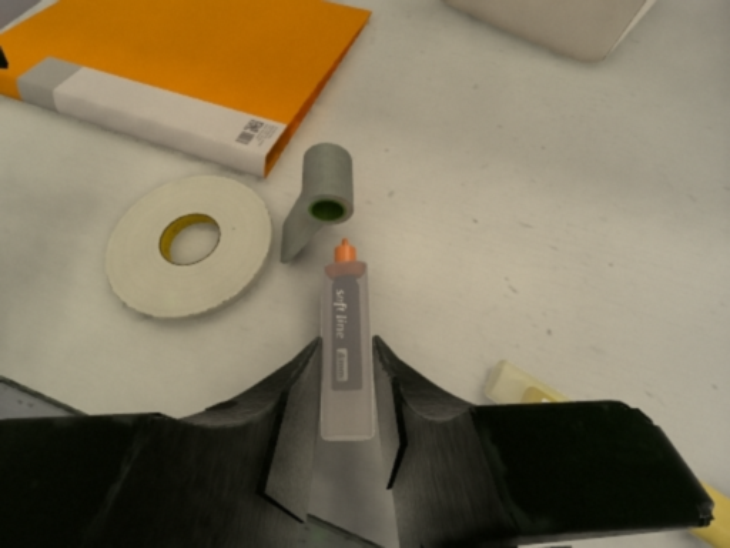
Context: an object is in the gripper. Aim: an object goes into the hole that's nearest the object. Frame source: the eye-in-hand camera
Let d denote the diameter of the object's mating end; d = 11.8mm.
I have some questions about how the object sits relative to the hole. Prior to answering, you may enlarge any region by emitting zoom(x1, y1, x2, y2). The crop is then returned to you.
zoom(260, 170, 410, 320)
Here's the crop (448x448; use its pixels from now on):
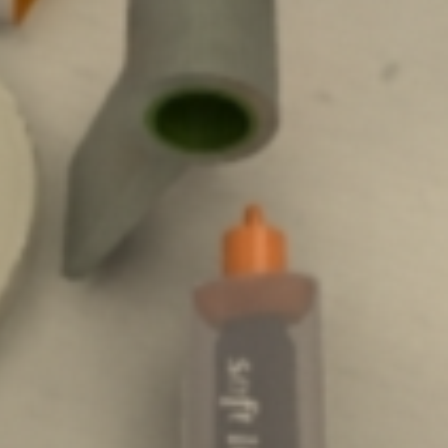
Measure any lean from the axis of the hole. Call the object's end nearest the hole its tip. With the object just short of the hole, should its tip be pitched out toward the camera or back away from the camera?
Back away from the camera
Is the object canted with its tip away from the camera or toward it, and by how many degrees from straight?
Tip toward the camera, 2.3°
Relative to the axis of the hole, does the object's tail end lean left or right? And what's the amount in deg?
0.1° left
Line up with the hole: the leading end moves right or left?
left
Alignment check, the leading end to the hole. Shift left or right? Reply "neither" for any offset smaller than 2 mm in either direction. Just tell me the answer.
left
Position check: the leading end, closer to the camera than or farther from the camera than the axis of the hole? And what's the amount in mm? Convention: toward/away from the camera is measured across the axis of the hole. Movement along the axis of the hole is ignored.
19.5 mm farther
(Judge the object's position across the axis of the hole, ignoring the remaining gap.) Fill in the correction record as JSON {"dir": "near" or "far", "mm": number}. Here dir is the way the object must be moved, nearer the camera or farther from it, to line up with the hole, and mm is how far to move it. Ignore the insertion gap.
{"dir": "near", "mm": 19.5}
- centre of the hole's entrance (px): (202, 123)
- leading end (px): (253, 205)
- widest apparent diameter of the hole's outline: 96 px
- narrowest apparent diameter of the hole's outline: 56 px
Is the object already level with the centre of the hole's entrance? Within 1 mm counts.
no
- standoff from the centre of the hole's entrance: 4.6 mm
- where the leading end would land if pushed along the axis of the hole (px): (253, 184)
